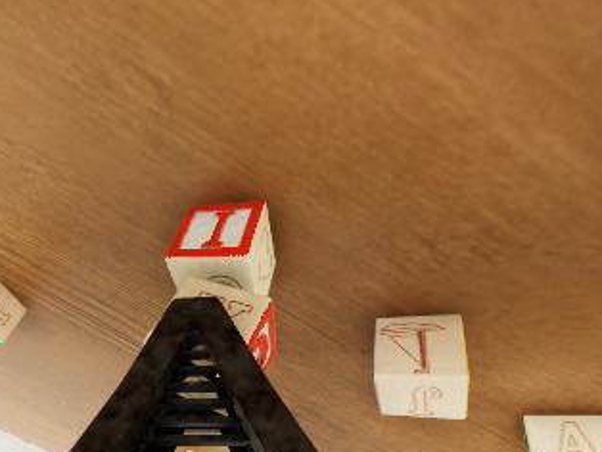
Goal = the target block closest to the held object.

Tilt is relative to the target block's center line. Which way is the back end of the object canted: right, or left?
It's canted left.
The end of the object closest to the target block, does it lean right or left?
It leans right.
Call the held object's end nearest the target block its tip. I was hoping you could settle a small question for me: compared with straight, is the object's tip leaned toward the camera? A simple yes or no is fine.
Yes
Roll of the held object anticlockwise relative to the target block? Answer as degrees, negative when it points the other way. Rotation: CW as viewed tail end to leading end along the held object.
-5.7
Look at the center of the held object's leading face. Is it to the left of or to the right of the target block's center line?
Right
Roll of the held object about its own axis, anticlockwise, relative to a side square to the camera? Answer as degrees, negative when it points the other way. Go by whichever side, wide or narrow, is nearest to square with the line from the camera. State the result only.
+24.3
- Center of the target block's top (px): (213, 289)
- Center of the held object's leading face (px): (234, 313)
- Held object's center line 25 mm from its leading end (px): (199, 372)
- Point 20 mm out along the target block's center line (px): (197, 333)
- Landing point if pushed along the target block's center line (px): (238, 299)
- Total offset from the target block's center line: 9 mm
